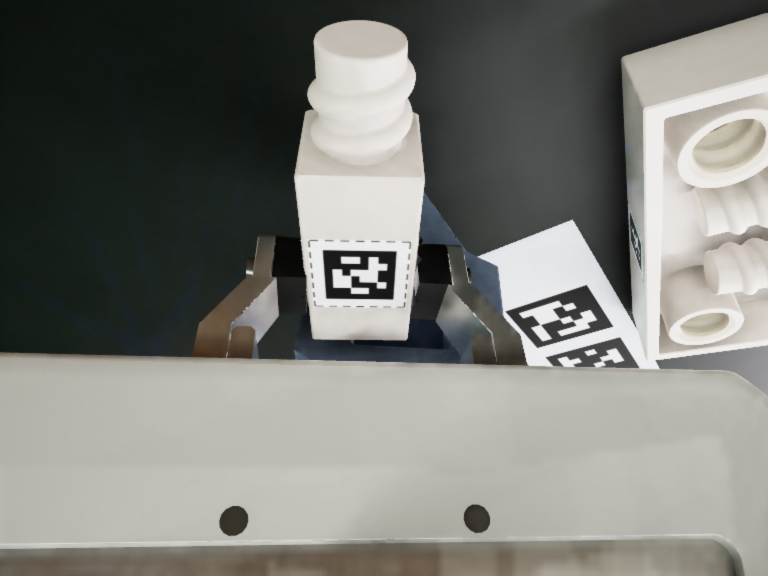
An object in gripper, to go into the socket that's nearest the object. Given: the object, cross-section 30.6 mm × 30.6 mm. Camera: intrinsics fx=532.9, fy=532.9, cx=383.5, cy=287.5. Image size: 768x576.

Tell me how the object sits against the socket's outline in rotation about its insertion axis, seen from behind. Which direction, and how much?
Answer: Counterclockwise, 2.8 degrees

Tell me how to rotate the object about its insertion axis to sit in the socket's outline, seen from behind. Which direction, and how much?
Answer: Clockwise, 2.8 degrees

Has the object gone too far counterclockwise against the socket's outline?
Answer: Yes

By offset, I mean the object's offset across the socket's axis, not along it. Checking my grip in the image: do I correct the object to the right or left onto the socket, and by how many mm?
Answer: Right, 14.2 mm

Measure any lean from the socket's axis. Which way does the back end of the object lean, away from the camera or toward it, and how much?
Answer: Away from the camera, 4.4 degrees.

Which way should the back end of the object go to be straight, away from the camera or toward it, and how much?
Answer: Toward the camera, 4.4 degrees.

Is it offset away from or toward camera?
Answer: Toward

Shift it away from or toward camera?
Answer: Away

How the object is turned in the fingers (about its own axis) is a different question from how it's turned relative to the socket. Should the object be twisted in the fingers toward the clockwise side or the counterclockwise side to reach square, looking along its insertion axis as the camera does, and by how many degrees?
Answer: the counterclockwise side, 2.2 degrees

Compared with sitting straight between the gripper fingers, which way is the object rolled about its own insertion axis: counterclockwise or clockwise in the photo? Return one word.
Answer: clockwise
